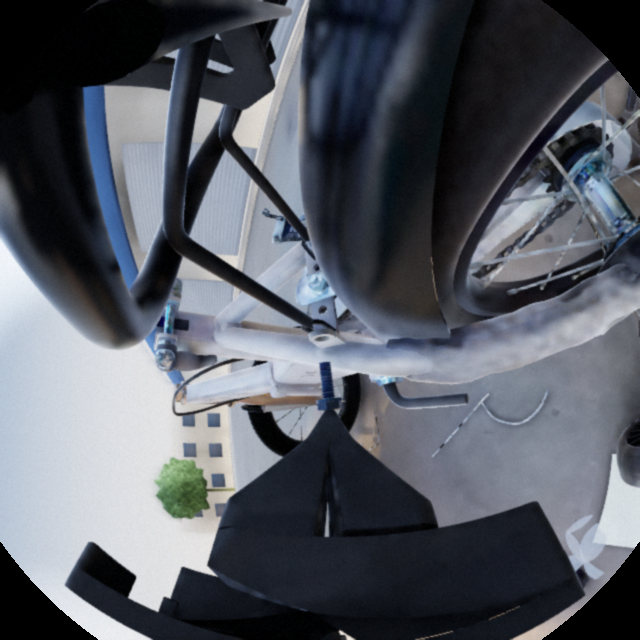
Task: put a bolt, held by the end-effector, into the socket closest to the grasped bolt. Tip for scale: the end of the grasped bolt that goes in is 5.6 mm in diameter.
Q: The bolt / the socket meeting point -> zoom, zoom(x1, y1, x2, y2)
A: zoom(260, 320, 390, 450)
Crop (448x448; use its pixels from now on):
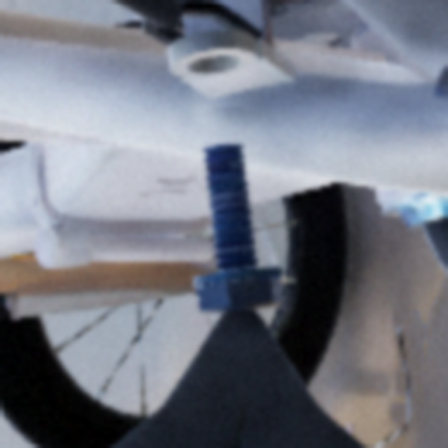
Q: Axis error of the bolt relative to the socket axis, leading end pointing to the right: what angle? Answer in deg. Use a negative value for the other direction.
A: -1
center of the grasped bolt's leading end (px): (222, 148)
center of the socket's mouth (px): (214, 64)
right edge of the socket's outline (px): (240, 61)
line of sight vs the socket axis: 70°
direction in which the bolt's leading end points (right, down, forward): [-0.11, -0.92, 0.36]
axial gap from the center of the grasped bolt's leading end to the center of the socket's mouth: 11 mm
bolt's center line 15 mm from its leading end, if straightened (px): (234, 257)
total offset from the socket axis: 3 mm
